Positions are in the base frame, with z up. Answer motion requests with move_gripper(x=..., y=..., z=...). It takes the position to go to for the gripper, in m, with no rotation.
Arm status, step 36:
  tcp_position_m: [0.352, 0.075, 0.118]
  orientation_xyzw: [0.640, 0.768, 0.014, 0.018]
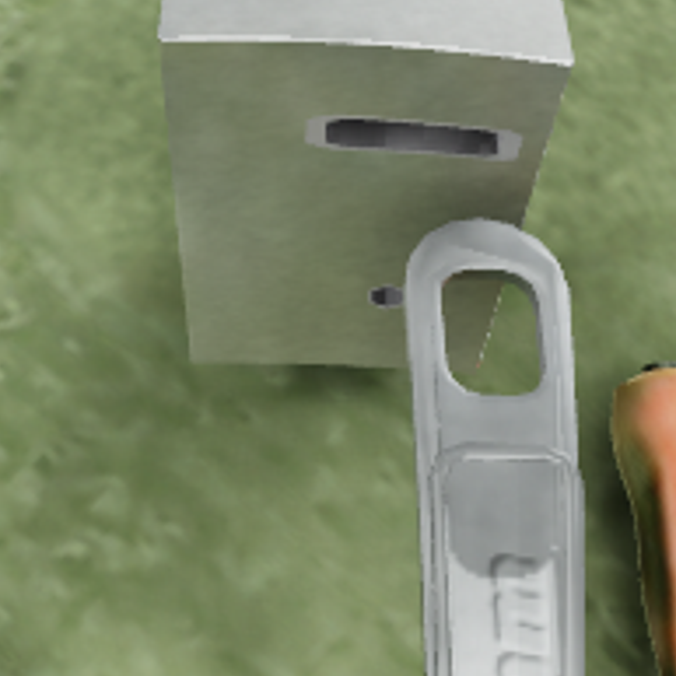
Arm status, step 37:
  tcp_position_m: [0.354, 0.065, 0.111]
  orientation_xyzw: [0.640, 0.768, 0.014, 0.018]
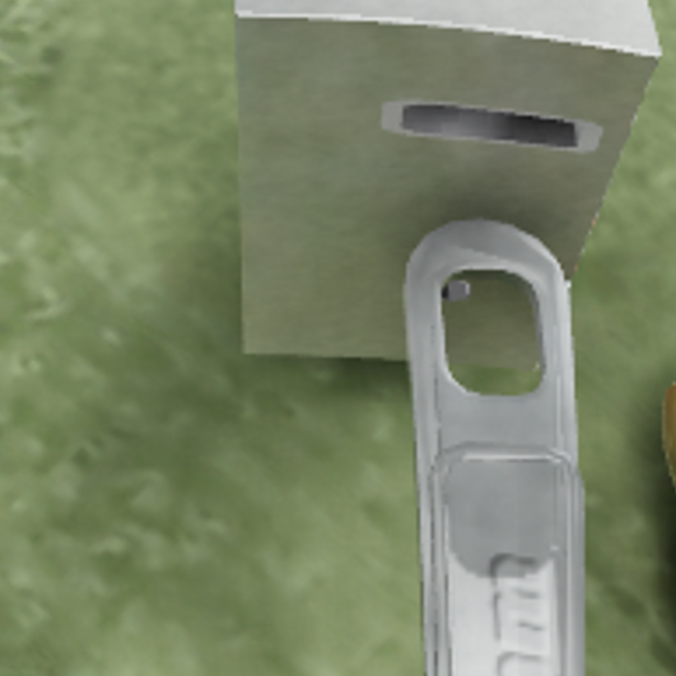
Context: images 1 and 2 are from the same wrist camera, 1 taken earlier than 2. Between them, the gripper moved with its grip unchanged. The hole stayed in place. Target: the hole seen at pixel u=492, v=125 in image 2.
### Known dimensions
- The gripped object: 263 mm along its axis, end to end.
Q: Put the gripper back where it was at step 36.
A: move_gripper(x=0.352, y=0.075, z=0.118)
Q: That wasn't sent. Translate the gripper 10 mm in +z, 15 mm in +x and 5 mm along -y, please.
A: move_gripper(x=0.369, y=0.060, z=0.121)
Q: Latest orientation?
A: [0.640, 0.768, 0.014, 0.018]
